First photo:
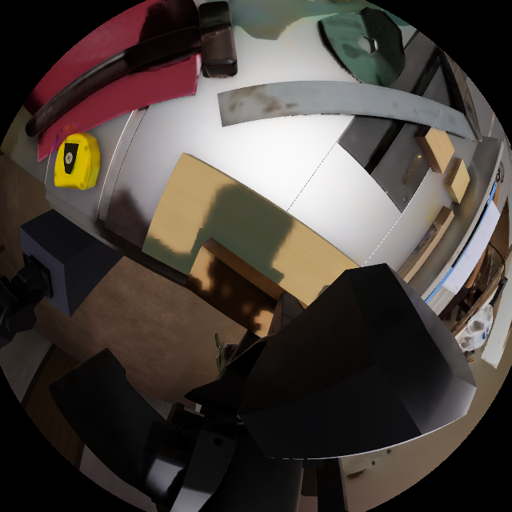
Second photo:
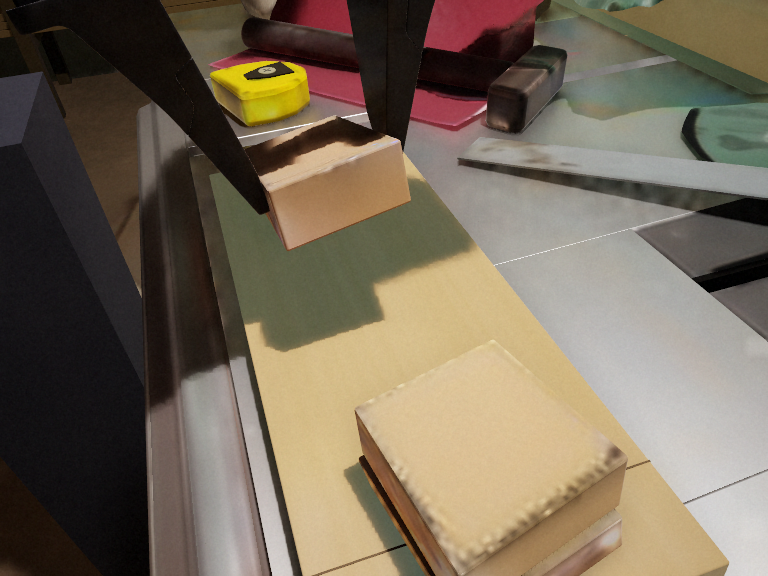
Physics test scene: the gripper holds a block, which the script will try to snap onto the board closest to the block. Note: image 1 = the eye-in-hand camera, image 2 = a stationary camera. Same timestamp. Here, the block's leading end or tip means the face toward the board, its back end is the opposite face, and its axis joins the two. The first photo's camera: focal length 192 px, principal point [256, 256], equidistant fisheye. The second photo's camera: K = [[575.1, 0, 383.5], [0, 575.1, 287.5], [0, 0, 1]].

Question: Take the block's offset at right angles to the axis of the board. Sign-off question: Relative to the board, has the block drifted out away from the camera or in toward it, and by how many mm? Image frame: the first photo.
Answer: In toward the camera, 7.9 mm
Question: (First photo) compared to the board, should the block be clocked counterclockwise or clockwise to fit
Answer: clockwise
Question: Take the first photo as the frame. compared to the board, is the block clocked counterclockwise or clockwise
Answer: counterclockwise
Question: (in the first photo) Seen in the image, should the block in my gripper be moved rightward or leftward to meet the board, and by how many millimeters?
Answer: Rightward, 25.5 mm
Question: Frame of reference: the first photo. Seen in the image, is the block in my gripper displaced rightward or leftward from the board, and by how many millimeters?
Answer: Leftward, 25.5 mm
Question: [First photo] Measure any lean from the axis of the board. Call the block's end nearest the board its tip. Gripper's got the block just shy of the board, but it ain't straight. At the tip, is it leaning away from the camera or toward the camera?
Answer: Away
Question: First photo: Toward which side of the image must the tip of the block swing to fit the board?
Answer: Left
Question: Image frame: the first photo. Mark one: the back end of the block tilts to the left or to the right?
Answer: left
